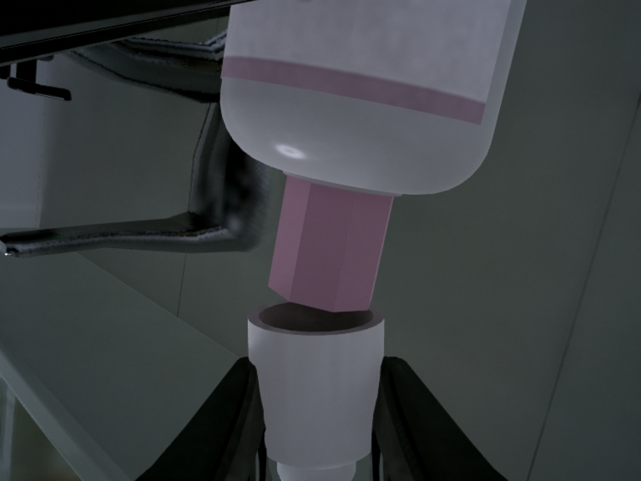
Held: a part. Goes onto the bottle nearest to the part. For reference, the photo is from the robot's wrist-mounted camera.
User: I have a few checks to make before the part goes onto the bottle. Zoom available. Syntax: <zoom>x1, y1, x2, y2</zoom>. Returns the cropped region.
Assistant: <zoom>170, 191, 460, 481</zoom>
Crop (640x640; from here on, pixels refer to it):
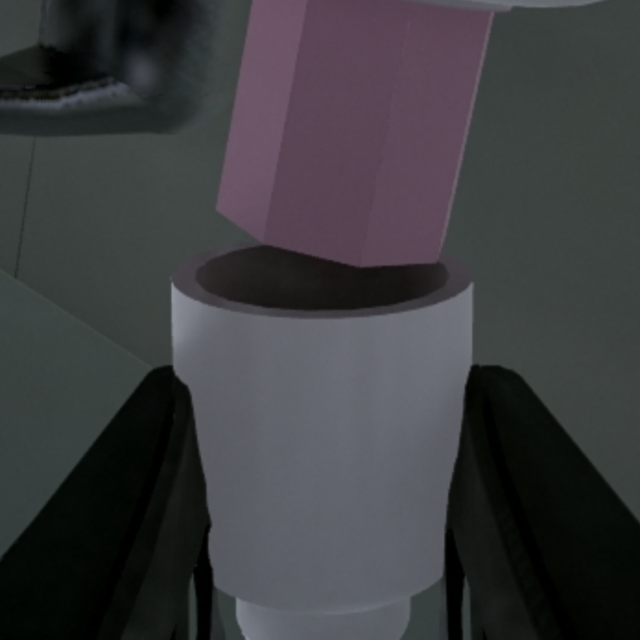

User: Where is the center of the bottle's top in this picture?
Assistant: [333, 224]

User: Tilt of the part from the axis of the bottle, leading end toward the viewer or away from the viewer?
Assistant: away

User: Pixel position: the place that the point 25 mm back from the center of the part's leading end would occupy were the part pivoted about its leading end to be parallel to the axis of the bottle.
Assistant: [268, 554]

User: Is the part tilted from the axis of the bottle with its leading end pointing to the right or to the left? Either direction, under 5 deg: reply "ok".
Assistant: left

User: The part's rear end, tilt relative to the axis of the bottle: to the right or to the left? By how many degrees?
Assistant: right, 10.8 deg

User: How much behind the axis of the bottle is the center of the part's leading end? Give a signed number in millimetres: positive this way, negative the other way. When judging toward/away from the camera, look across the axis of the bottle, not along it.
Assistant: 0

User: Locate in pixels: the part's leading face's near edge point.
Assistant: [311, 318]

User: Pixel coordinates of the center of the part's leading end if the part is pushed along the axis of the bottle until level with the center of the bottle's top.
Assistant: [331, 224]

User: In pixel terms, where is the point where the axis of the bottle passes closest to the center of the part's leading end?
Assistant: [324, 271]

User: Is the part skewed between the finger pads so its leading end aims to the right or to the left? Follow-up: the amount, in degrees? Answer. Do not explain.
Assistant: right, 0.1 deg

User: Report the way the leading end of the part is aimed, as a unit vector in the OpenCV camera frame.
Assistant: [0.00, -0.99, -0.14]

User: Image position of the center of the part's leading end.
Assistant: [322, 272]
